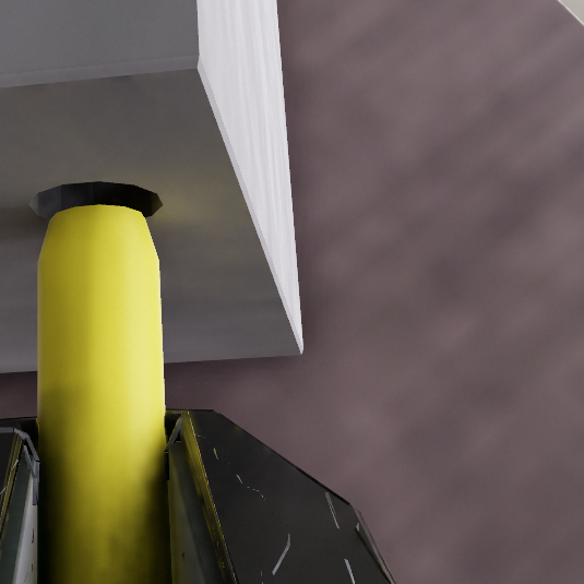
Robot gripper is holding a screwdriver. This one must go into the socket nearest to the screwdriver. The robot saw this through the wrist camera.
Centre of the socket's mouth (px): x=96, y=204
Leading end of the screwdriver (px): x=97, y=219
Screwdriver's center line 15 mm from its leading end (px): x=102, y=441
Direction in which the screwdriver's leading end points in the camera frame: [-0.03, -0.90, 0.43]
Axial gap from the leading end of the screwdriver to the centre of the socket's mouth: 0.5 mm
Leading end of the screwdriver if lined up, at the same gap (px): x=96, y=211
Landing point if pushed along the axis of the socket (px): x=97, y=212
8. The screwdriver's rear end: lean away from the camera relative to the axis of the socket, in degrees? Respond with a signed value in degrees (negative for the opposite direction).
1
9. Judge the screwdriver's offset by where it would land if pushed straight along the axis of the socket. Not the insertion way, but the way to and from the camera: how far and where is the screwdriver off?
1.7 mm too far from the camera
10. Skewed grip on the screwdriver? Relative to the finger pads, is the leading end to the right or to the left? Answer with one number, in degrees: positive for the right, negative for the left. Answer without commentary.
0
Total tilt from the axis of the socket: 1°
